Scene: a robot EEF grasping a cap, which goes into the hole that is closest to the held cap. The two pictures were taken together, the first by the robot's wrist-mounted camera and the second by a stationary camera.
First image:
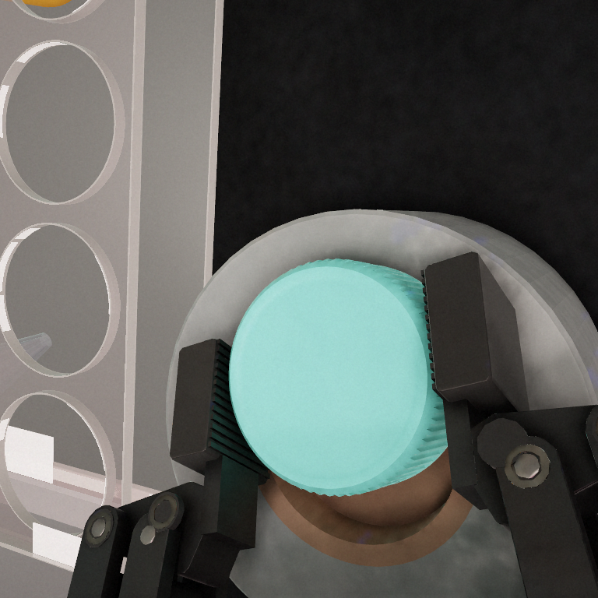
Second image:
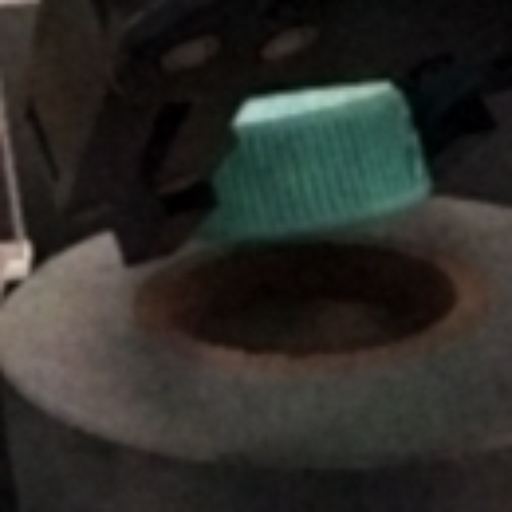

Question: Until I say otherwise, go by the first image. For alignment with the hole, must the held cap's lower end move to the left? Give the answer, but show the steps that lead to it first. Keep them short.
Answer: Leading end at (361, 374), hole at (354, 443)
Gap along the axis ≈ 5.9 mm
Pushed straight in, it lands at (374, 367)
Its miss has a component of 19.5 px to the right
Scale that way ≈ 5.74 px/mm
Offset = 19.5 / 5.74 = 3.4 mm
Answer: Yes

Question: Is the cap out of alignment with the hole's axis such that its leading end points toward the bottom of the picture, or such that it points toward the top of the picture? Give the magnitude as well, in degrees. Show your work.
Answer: Leading end at (361, 374)
10 mm back along its center line: (333, 375)
If it were straight, that would be at (336, 387)
The difference has a component of 11.5 px toward the top of the picture
At about 6.84 px/mm, that's 11.5 / 6.84 = 1.7 mm
Its back end leans asin(1.7 / 10) = 10° that way, so its leading end points toward the bottom of the picture
Answer: Down, 10°

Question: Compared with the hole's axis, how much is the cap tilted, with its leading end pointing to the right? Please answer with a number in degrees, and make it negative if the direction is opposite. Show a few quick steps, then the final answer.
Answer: Leading end at (361, 374)
10 mm back along its center line: (333, 375)
If it were straight, that would be at (336, 387)
The difference has a component of 4.0 px to the left
At about 6.47 px/mm, that's 4.0 / 6.47 = 0.6 mm
Its back end leans asin(0.6 / 10) = 3° that way, so its leading end points to the right
Answer: 3

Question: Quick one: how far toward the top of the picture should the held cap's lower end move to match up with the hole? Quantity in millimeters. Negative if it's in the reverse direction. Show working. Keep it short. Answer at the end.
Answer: Leading end at (361, 374), hole at (354, 443)
Gap along the axis ≈ 5.9 mm
Pushed straight in, it lands at (374, 367)
Its miss has a component of 78.2 px toward the top of the picture
Scale that way ≈ 5.92 px/mm
Offset = 78.2 / 5.92 = 13.2 mm
Answer: -13.2
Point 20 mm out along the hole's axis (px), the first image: (303, 482)
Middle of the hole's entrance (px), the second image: (304, 292)
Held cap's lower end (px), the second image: (297, 209)
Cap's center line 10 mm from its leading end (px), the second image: (279, 134)
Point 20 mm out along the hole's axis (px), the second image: (280, 133)
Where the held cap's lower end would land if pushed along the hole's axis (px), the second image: (303, 252)
